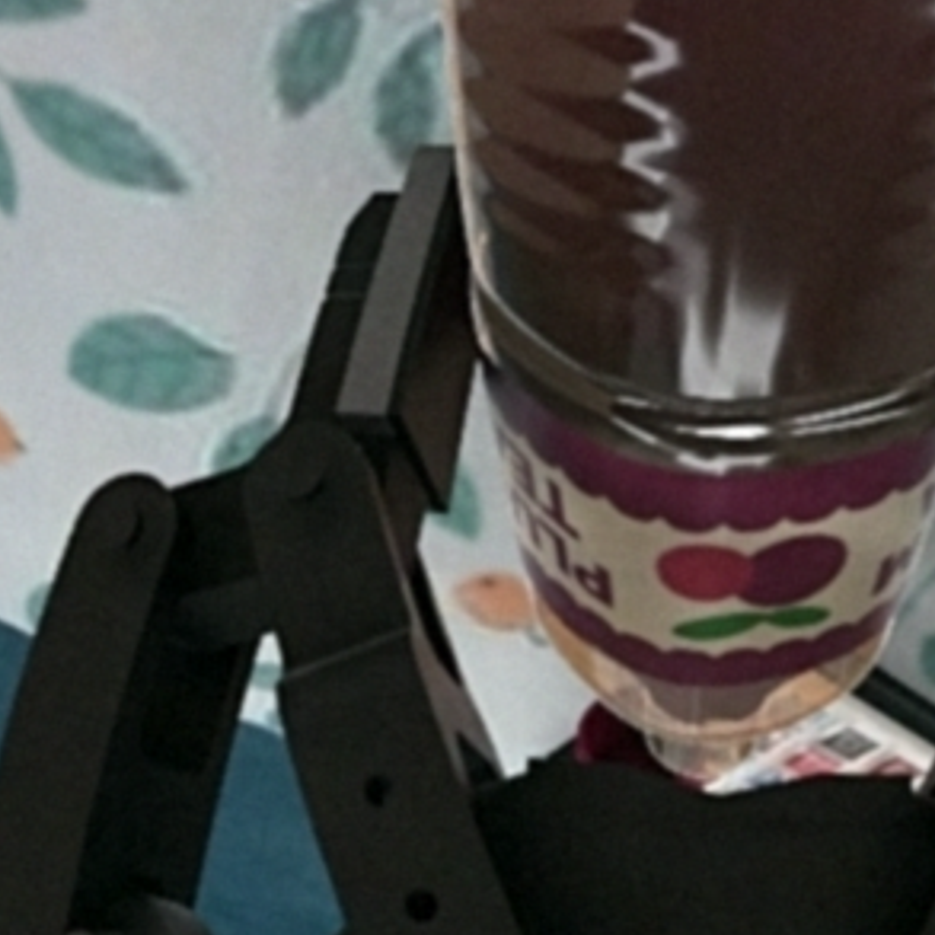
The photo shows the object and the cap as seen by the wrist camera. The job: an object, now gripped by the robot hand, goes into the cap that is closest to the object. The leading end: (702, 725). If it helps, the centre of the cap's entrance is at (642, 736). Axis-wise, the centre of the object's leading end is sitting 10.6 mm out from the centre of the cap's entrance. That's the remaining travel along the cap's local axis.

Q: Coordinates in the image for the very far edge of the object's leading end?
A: (703, 674)
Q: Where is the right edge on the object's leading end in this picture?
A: (760, 726)
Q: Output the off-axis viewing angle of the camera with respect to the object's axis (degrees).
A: 25°
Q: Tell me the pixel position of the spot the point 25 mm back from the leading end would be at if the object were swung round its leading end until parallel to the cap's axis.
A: (708, 650)
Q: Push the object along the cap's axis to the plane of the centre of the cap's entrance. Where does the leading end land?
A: (700, 753)
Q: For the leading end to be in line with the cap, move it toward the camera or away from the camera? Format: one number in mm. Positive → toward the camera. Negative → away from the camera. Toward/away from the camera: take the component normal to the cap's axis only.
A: -4.0
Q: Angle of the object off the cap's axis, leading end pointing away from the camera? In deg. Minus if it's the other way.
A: 12
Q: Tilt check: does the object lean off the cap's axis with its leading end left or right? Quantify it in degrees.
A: right, 1°
